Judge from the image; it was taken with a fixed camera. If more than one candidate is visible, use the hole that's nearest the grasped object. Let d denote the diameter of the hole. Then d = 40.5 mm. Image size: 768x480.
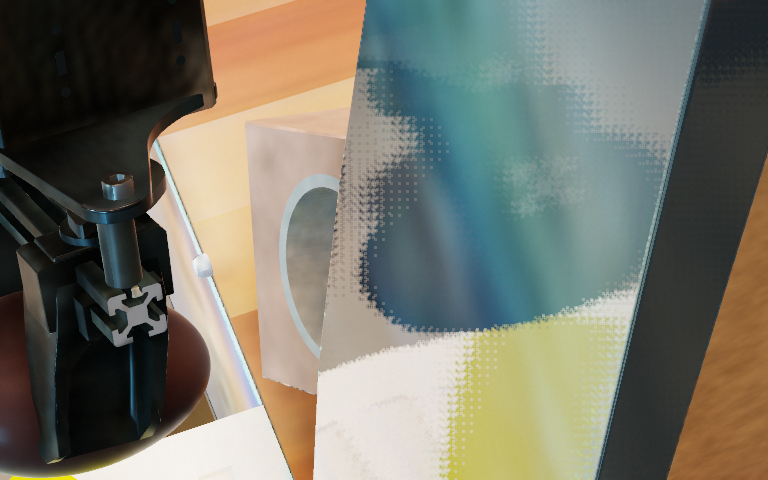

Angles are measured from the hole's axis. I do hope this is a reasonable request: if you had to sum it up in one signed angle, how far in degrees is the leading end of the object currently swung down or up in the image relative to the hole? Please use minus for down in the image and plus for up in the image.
-2.5°

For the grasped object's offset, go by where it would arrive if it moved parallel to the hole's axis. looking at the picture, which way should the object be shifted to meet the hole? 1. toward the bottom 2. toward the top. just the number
2

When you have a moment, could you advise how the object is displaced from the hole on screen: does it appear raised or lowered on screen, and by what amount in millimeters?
Lowered, 13.2 mm

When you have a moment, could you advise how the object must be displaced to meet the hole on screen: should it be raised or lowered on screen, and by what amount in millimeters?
Raised, 13.2 mm

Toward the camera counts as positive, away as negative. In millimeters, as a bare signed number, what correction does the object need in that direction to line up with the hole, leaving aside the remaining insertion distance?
-13.2

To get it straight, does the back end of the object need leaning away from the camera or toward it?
Away from the camera
